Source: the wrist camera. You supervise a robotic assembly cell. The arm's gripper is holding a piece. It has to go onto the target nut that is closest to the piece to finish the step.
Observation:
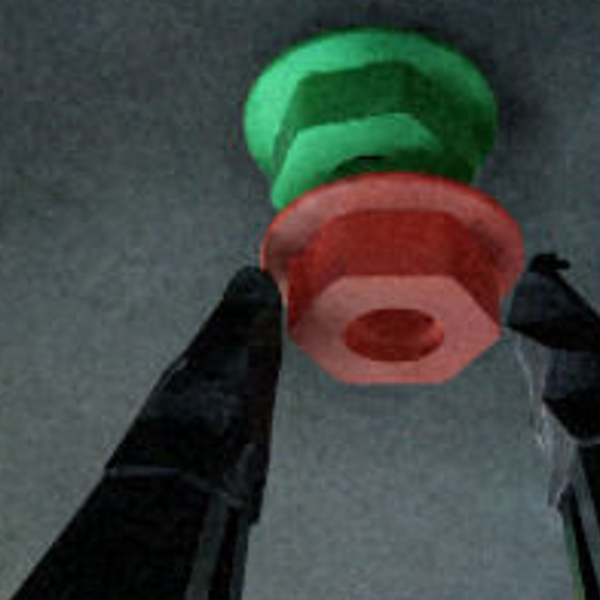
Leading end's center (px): [392, 253]
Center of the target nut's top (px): [372, 189]
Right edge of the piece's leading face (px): [523, 250]
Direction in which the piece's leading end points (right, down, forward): [-0.01, -0.75, 0.66]
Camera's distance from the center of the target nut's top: 14.0 cm
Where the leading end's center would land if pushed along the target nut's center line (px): [391, 233]
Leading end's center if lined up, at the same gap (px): [373, 209]

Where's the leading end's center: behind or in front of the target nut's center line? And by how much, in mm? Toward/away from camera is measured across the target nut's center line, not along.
9 mm behind

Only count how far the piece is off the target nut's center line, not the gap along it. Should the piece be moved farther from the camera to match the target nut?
No

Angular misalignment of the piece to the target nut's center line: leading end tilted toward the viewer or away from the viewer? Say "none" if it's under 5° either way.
none

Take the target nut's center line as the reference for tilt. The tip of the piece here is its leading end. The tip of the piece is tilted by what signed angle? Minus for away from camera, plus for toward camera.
+3.1°
